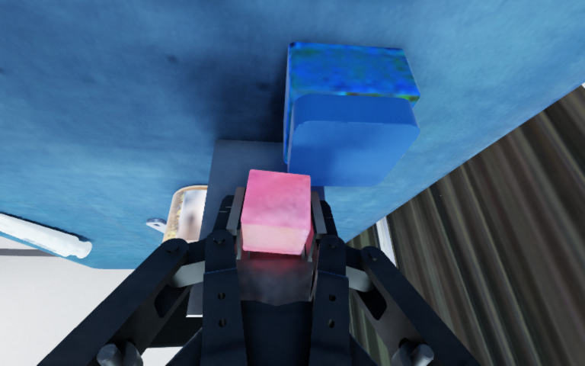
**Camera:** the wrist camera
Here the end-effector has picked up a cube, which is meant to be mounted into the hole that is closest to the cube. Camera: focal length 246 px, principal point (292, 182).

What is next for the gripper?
Tilt the cube's tail end 8° nearer to the camera, pivoting on its leading end. Twist it 4° anticlockwise, as seen from its tail end. Move the cube 2 mm to the right. Then push it straight in.

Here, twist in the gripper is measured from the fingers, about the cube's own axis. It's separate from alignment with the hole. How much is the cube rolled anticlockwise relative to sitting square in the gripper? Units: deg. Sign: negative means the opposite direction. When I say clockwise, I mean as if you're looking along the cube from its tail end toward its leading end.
-3

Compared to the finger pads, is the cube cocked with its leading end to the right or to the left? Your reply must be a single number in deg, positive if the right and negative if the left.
0

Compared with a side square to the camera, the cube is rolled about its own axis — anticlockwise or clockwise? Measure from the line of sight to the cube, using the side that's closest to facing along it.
anticlockwise

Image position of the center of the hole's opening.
(277, 231)

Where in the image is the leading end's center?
(274, 226)

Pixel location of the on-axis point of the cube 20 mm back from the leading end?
(276, 211)

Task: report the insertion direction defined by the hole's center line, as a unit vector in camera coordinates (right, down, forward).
[-0.10, 0.48, 0.87]

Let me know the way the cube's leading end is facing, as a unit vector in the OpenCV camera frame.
[-0.12, 0.59, 0.80]

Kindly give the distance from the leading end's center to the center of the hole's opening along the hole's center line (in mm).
9 mm

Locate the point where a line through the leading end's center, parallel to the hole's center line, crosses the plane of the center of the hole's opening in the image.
(273, 230)

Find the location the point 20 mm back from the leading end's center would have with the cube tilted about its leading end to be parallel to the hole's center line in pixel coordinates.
(275, 215)

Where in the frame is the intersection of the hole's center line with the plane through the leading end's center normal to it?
(277, 227)
